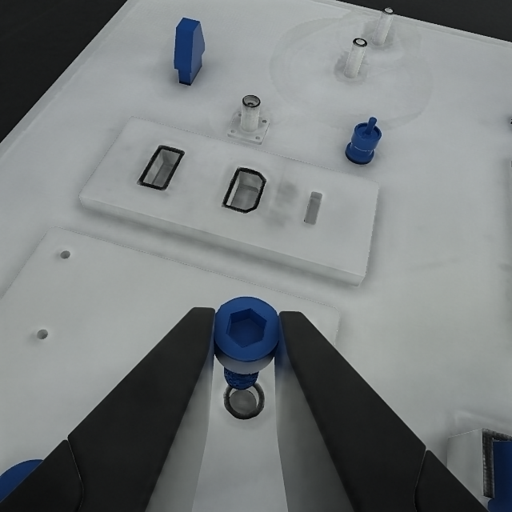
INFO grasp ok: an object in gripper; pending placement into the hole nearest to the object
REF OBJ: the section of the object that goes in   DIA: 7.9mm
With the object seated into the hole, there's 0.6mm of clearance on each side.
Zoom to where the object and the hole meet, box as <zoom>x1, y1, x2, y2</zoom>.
<zoom>200, 290, 360, 450</zoom>
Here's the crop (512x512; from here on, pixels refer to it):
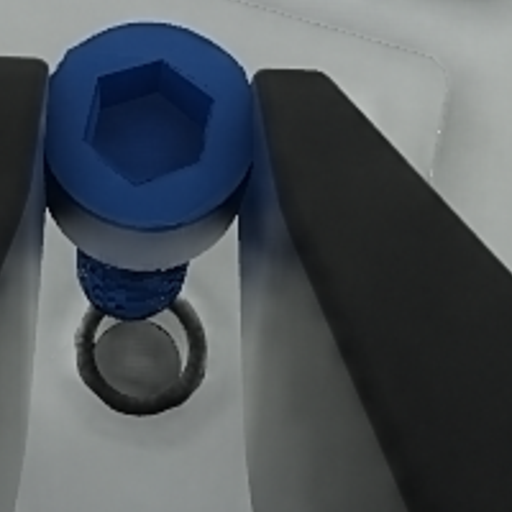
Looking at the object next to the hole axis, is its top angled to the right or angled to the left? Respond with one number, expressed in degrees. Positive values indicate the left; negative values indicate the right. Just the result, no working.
1.3
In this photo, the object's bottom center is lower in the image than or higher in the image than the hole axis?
Lower
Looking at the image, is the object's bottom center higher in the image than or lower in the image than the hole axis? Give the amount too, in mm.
Lower, 2 mm
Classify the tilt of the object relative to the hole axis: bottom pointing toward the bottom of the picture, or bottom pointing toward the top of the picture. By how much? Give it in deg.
Down, 1.3 degrees
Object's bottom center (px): (131, 267)
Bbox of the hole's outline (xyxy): [93, 298, 188, 397]
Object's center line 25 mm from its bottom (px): (147, 138)
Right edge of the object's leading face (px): (186, 268)
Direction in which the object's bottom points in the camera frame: [-0.07, 0.54, 0.84]
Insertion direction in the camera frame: [-0.09, 0.52, 0.85]
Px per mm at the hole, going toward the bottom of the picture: 10.7
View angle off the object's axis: 16.5 degrees
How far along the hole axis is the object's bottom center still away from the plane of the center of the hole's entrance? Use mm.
Unclear from nearly end-on: probably 29 to 43 mm. A look from the side would help.
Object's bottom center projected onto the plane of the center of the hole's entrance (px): (111, 364)
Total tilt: 1.8 degrees
